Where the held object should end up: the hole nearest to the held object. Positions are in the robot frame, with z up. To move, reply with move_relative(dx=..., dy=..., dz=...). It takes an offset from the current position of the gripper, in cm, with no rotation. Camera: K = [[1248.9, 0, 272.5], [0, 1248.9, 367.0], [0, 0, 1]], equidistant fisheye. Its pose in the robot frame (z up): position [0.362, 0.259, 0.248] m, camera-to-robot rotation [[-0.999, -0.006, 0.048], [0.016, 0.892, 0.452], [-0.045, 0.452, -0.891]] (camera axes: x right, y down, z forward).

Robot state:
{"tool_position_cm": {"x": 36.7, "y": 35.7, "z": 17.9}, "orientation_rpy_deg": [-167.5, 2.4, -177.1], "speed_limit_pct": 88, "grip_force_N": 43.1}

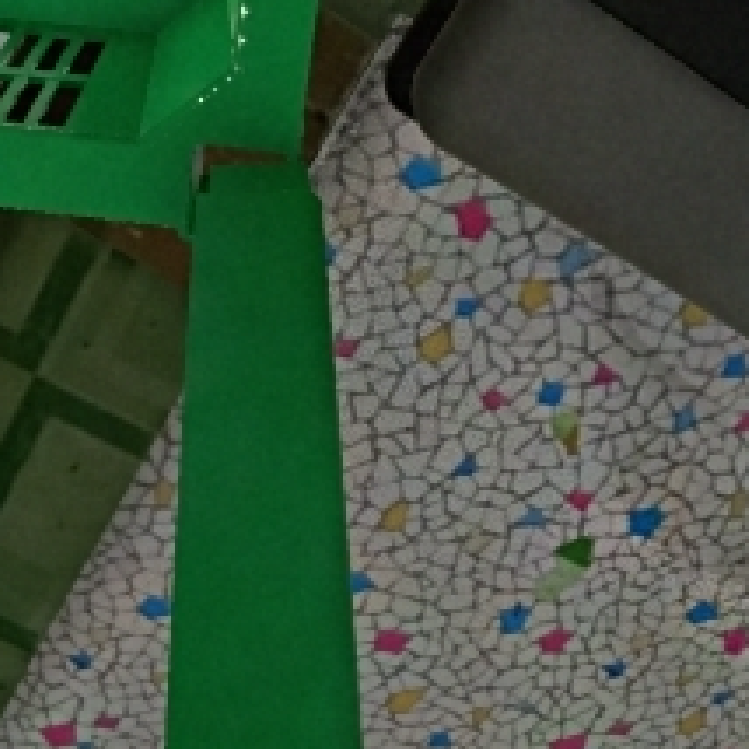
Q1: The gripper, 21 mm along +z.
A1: move_relative(dx=0.0, dy=0.0, dz=2.1)
